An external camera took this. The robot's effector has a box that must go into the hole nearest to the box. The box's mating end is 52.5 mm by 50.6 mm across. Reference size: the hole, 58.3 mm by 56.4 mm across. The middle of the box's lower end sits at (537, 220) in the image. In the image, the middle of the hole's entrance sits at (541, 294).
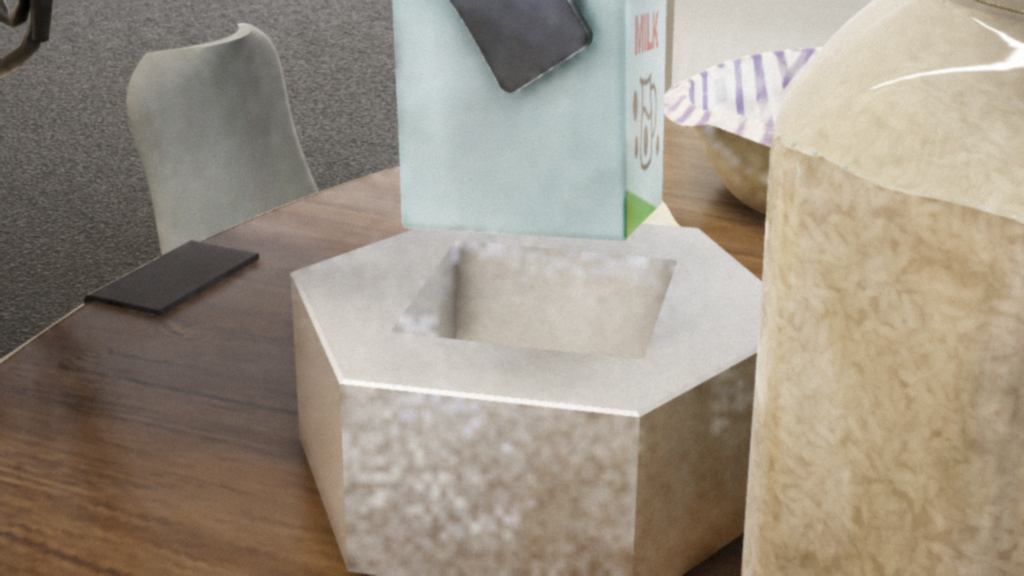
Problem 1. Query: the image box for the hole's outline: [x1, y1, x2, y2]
[388, 240, 677, 359]
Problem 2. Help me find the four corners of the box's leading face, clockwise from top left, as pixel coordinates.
(398, 236), (464, 198), (663, 205), (626, 245)
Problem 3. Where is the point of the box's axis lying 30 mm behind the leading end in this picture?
(537, 89)
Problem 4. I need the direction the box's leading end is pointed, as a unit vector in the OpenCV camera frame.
[0.01, 0.98, 0.22]
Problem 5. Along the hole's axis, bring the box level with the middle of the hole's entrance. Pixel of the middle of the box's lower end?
(536, 286)
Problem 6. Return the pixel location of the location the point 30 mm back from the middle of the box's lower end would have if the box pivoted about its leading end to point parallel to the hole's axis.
(539, 93)
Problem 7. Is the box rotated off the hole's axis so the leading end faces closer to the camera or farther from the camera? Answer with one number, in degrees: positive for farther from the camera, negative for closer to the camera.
-10
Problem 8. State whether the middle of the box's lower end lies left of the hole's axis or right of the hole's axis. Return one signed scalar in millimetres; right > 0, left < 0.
-1
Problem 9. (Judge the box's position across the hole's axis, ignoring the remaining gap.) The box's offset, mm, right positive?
-1 mm
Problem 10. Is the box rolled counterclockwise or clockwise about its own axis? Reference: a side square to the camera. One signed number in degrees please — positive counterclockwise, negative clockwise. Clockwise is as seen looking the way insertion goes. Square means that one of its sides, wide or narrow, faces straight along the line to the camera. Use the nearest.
-13
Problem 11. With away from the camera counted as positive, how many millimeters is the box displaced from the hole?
4 mm
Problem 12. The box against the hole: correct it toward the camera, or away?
toward the camera
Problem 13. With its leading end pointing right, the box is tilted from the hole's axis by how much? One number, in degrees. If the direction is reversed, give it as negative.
1
